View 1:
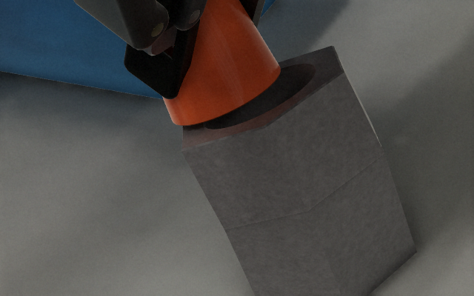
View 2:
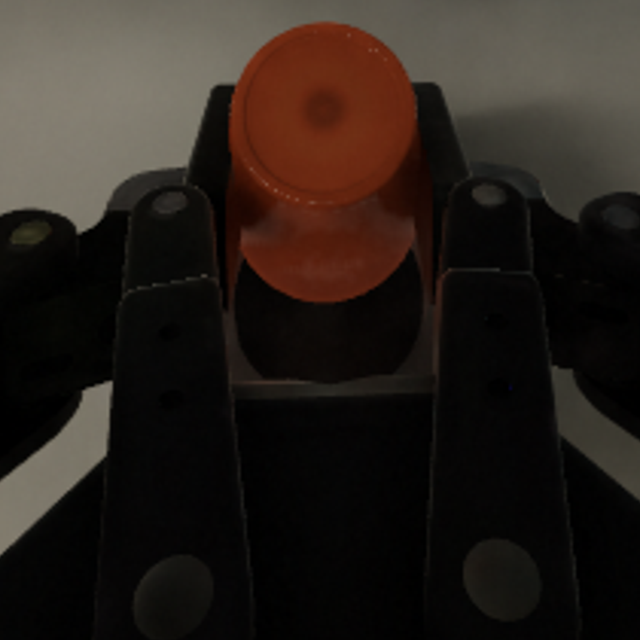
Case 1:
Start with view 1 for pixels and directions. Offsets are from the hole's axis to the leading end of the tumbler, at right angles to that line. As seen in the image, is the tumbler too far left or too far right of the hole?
Too far left
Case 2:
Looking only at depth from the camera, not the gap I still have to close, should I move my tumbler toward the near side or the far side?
Toward the near side.
